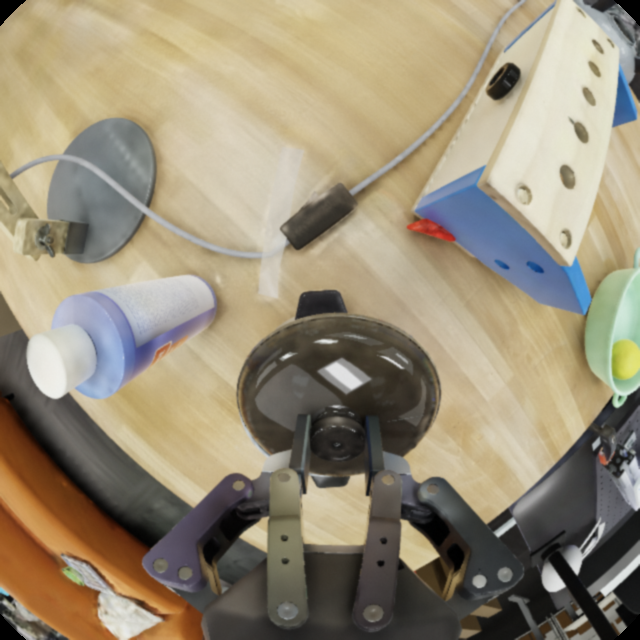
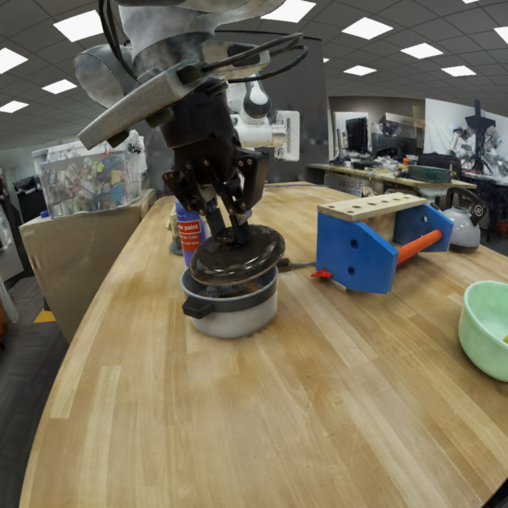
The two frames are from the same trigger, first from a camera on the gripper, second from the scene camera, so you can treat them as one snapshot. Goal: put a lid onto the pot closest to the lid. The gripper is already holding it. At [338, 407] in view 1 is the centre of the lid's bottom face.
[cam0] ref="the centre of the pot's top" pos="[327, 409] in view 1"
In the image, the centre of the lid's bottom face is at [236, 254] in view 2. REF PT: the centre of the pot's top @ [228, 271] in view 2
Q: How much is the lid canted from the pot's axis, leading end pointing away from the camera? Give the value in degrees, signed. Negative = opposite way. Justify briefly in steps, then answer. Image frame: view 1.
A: Leading end at [338, 407]
30 mm back along its center line: [338, 443]
If it were straight, that would be at [343, 433]
The difference has a component of 9.6 px farther from the camera
At about 1.54 px/mm, that's 9.6 / 1.54 = 6.2 mm
Its rear end leans asin(6.2 / 30) = 12° that way, so its leading end points closer to the camera
So: -12

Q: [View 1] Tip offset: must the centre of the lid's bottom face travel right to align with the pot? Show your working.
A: Leading end at [338, 407], pot at [327, 409]
Gap along the axis ≈ 20.5 mm
Pushed straight on, it lands at [336, 392]
Its miss has a component of 10.9 px right
Scale that way ≈ 1.48 px/mm
Offset = 10.9 / 1.48 = 7.4 mm
So: no

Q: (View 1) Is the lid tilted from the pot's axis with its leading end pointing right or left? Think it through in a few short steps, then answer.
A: Leading end at [338, 407]
30 mm back along its center line: [338, 443]
If it were straight, that would be at [343, 433]
The difference has a component of 6.1 px left
At about 1.92 px/mm, that's 6.1 / 1.92 = 3.2 mm
Its rear end leans asin(3.2 / 30) = 6° that way, so its leading end points right
So: right

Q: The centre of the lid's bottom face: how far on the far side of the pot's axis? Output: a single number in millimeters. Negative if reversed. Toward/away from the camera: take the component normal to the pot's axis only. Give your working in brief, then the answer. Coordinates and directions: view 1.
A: View 1: leading end at [338, 407], pot at [327, 409]
View 2: leading end at [236, 254], pot at [228, 271]
Let g be the gap along the axis, d the offset away from view 1's camera, and s the offset to the right in view 1
s ≈ 7.4 mm
In view 1 it looks -0.8 mm out along the axis: 0.48 g + 0.88 d - 0.03 s = -0.8
In view 2 it looks 21.1 mm out along the axis: 0.89 g - 0.38 d - 0.24 s = 21.1
Solving: g = 20.6 mm, d = -11.9 mm
So: -11.9
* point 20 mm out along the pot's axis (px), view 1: [328, 424]
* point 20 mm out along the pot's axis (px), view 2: [226, 257]
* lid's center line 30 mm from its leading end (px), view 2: [229, 233]
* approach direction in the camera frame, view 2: [0.06, 0.92, 0.40]
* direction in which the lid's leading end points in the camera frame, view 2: [0.24, 0.82, 0.52]
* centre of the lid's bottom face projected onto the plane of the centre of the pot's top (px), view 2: [238, 268]
